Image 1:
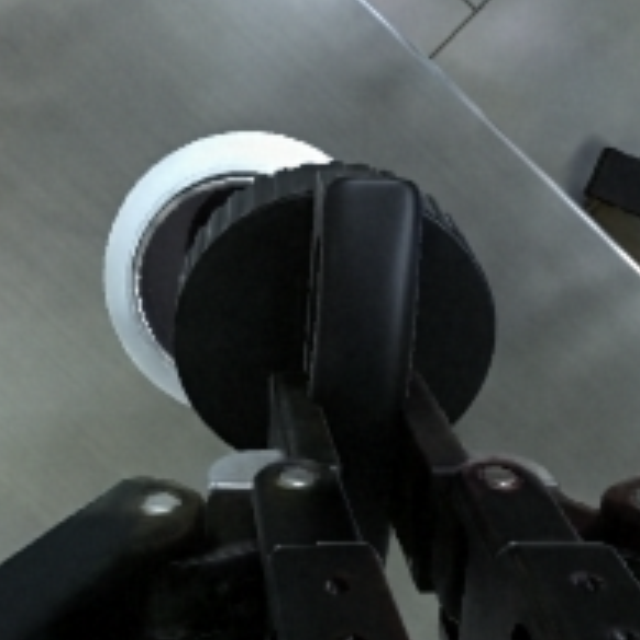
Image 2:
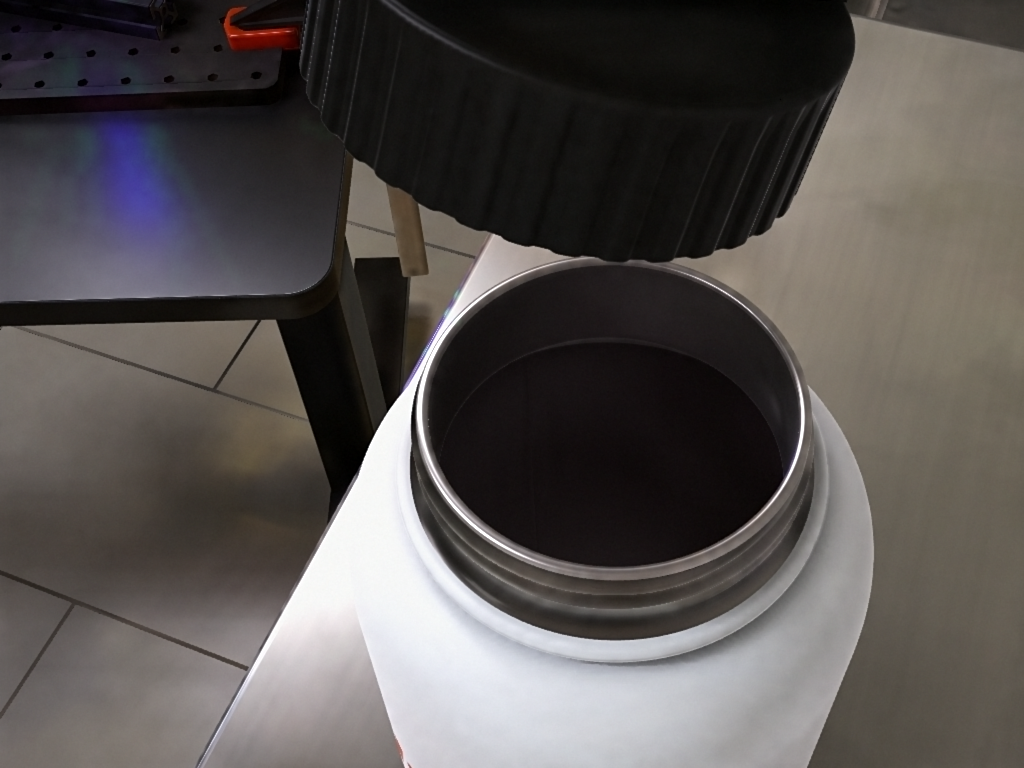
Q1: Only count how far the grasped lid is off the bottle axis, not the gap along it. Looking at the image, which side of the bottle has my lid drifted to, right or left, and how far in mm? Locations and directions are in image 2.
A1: Left, 8 mm
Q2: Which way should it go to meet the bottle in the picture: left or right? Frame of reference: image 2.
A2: Right
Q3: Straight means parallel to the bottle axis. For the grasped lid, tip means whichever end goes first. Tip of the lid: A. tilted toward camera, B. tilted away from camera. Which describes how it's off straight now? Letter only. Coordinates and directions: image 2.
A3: A
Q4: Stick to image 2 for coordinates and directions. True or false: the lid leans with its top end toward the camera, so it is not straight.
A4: False
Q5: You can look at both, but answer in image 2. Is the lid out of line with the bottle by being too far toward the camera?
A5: No
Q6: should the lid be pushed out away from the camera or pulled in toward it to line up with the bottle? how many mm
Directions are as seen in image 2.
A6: pulled in toward the camera, 21 mm
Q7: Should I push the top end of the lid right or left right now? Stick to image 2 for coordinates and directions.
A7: Left
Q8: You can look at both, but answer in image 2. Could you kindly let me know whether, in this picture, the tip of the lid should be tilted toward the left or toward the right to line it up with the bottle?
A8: The tip should be tilted toward the right.
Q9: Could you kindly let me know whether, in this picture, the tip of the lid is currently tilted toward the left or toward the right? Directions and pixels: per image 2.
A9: The tip is tilted toward the left.
